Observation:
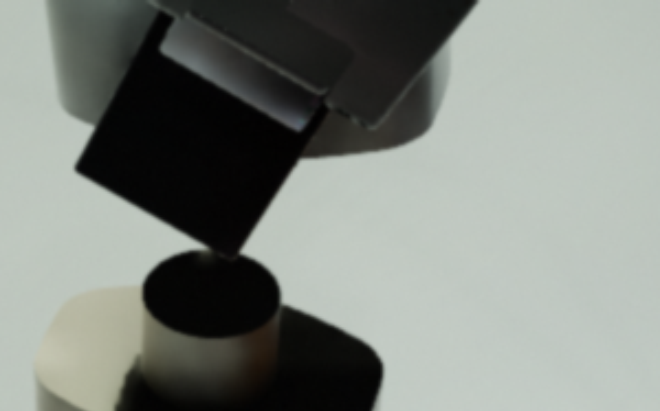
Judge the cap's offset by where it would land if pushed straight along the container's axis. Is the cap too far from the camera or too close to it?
Too close to the camera, by 3.2 mm.

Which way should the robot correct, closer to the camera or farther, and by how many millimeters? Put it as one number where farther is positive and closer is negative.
+3.2 mm

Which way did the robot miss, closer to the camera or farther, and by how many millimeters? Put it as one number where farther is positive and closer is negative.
-3.2 mm

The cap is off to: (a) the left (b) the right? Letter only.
b

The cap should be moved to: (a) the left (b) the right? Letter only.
a

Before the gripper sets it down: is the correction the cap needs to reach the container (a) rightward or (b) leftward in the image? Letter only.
b

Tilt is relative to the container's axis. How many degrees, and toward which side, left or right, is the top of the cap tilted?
5 degrees, left
